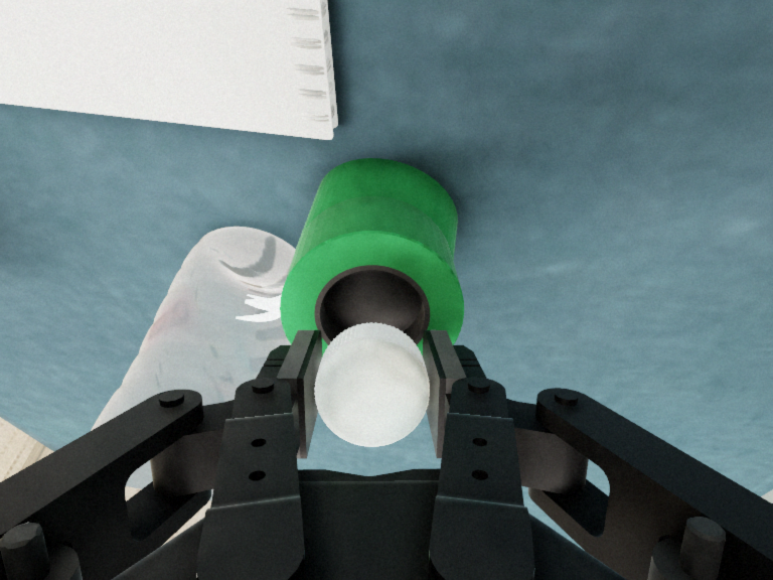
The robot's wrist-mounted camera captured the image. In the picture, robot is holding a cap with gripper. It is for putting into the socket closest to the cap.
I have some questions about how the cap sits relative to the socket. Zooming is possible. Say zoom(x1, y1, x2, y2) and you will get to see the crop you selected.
zoom(280, 210, 510, 440)
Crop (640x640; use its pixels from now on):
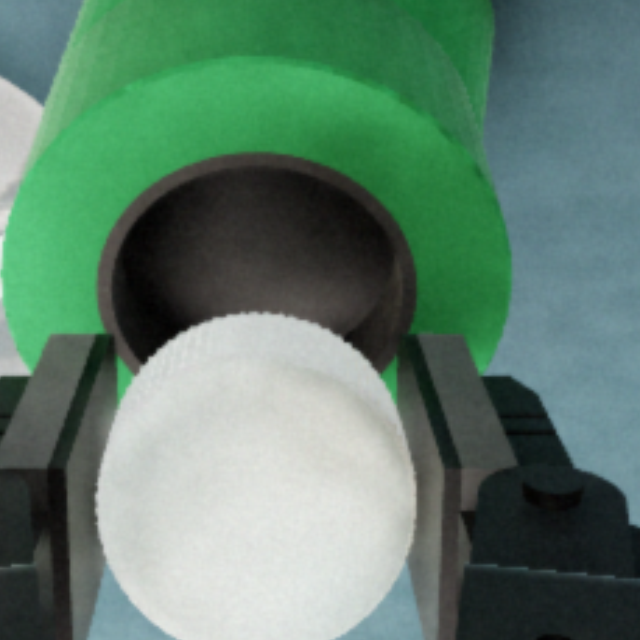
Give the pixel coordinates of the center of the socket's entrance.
(257, 295)
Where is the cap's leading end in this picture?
(257, 455)
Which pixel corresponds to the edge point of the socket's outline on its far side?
(255, 412)
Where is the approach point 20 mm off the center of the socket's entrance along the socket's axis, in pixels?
(255, 397)
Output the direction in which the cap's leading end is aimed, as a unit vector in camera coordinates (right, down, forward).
[-0.02, -0.15, 0.99]
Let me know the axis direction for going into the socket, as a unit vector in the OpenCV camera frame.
[-0.01, -0.50, 0.87]
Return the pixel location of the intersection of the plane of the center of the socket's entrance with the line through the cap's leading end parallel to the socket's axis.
(259, 360)
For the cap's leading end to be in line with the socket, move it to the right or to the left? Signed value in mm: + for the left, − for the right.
0
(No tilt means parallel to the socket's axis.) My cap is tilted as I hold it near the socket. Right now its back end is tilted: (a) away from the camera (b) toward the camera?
b
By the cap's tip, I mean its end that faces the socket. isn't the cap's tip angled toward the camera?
no
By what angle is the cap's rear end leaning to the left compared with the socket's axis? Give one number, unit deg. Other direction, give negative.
0
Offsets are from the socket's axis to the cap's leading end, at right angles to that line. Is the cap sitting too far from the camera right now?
Yes
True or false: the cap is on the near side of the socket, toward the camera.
False
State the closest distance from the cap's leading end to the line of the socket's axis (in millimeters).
9 mm
